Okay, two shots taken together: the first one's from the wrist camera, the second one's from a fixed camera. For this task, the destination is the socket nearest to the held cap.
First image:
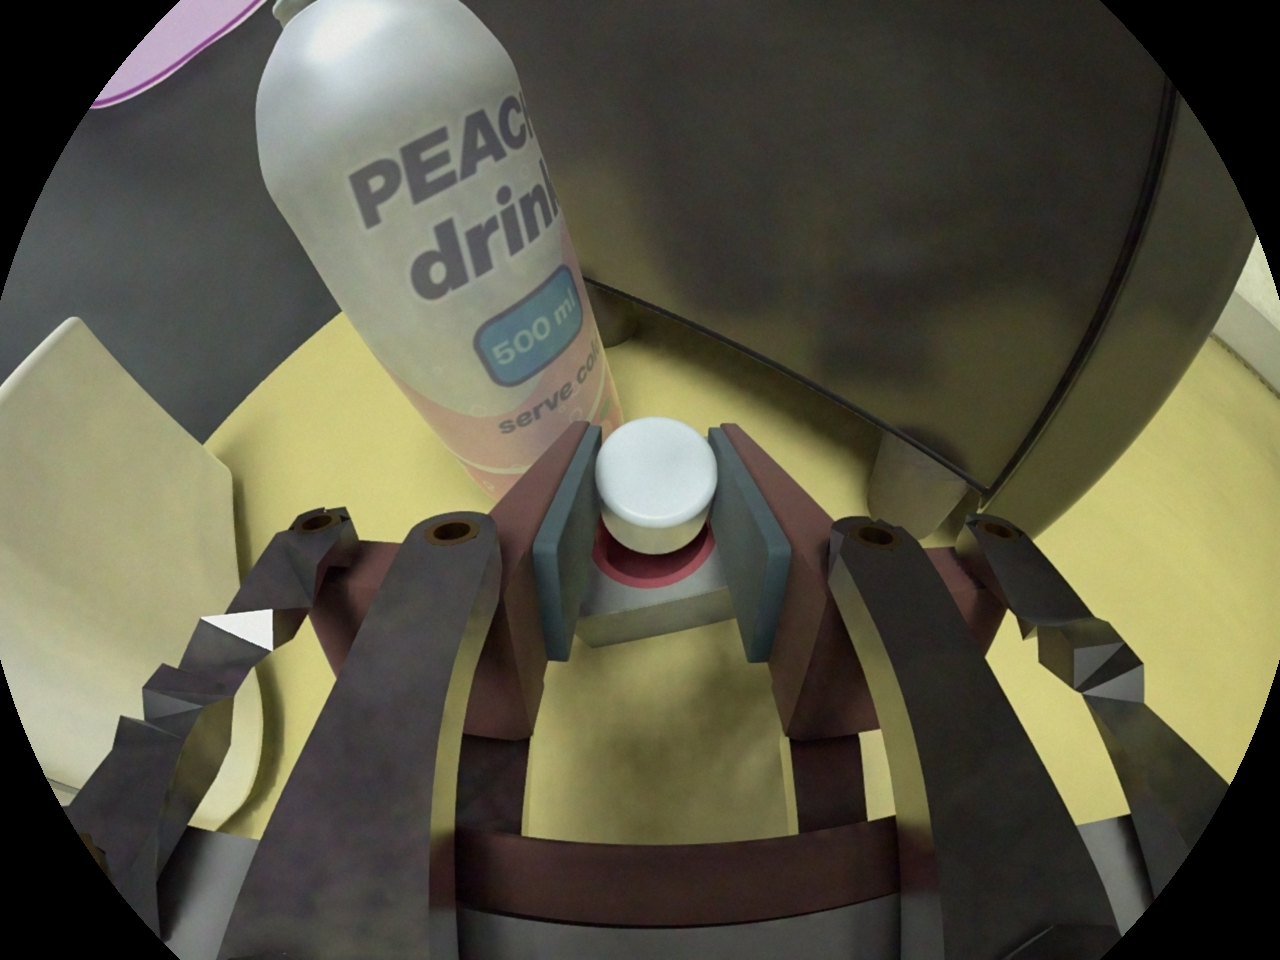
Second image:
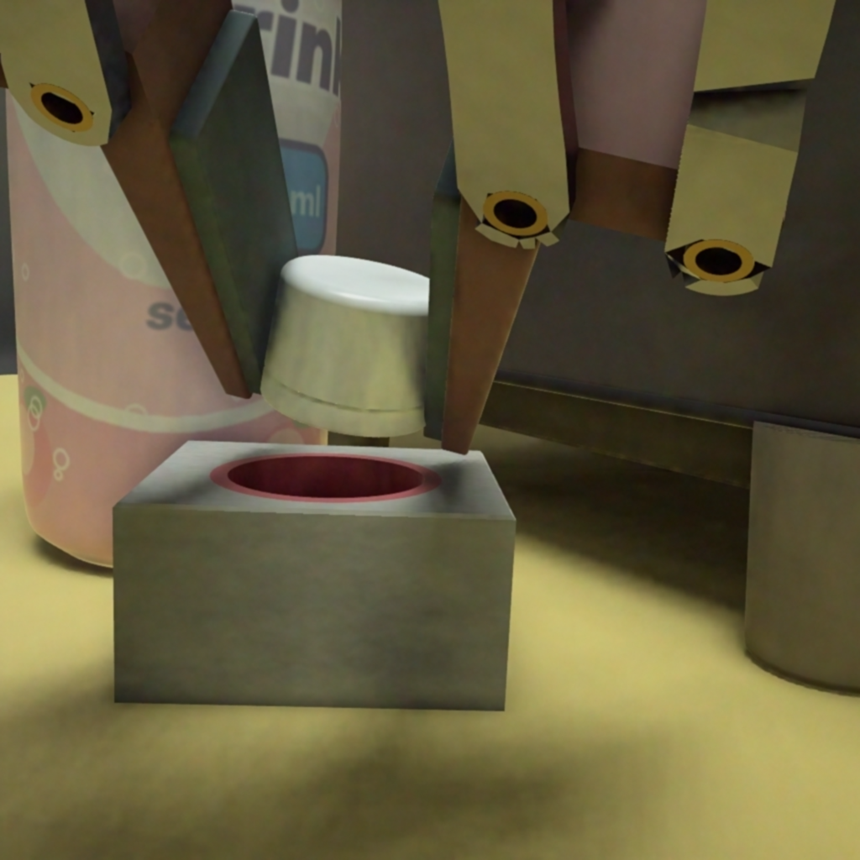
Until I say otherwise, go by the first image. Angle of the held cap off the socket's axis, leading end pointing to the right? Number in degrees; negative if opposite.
-7

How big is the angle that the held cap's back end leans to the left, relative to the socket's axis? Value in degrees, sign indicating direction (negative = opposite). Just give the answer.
-7

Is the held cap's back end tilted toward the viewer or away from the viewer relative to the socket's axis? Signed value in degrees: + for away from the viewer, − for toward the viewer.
-13

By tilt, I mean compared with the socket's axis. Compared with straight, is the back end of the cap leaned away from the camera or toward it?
Toward the camera

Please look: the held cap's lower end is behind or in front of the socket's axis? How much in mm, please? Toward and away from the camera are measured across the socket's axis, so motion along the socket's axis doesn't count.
in front, 0.8 mm
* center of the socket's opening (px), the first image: [651, 525]
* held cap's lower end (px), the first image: [654, 502]
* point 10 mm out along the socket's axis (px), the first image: [644, 506]
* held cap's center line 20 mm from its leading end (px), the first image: [656, 466]
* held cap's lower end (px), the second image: [345, 402]
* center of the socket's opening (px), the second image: [327, 475]
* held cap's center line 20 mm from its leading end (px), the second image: [369, 277]
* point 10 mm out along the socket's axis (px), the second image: [328, 412]
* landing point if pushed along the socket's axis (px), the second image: [343, 476]
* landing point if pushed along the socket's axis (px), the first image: [661, 524]

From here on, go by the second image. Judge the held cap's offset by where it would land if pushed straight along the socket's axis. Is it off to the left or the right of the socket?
right
